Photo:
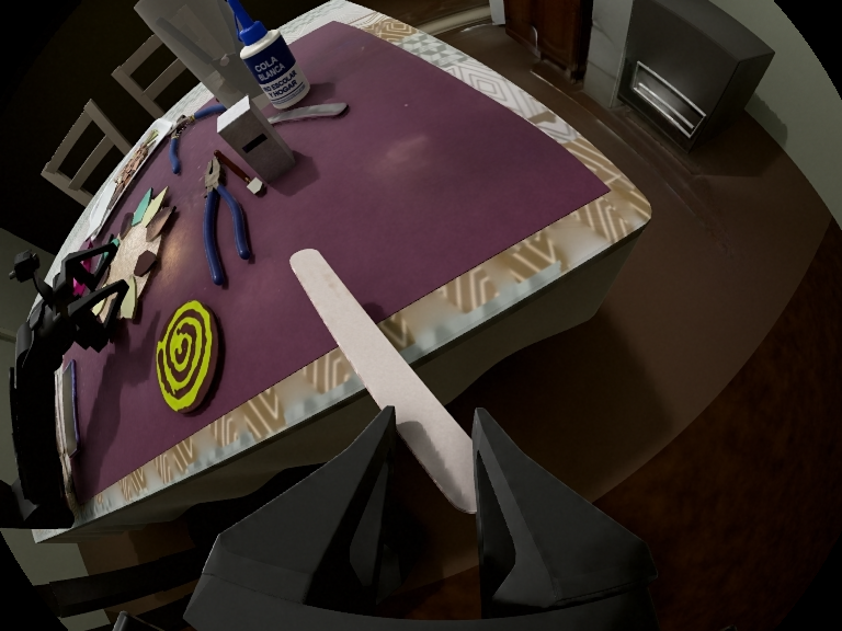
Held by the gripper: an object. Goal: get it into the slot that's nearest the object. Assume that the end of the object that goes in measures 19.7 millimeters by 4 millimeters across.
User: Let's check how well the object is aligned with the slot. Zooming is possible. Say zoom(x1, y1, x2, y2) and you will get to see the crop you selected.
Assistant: zoom(110, 110, 460, 460)
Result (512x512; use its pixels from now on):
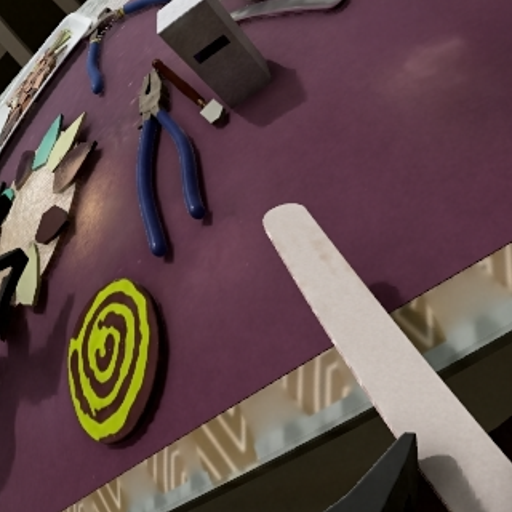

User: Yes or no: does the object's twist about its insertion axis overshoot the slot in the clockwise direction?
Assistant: Yes

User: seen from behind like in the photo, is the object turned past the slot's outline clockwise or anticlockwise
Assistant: clockwise

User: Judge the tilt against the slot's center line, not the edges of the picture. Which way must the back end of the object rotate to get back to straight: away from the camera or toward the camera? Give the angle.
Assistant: Away from the camera, 20°

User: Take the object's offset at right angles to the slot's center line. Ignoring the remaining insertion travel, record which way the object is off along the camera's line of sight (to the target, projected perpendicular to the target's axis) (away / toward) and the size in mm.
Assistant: Toward, 5.4 mm

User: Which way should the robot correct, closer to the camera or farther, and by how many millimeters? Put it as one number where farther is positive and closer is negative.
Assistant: +5.4 mm

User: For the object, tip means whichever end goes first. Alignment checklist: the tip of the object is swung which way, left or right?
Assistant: left

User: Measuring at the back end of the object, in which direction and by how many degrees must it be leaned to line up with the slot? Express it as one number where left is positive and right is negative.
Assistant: +7°

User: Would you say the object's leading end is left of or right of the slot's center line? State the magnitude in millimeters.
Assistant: Right, 14.0 mm

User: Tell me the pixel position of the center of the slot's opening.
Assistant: [211, 49]

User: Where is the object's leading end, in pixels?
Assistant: [279, 209]

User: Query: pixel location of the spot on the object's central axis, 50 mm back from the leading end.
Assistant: [319, 270]

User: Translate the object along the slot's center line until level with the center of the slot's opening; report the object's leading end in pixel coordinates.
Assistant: [230, 36]
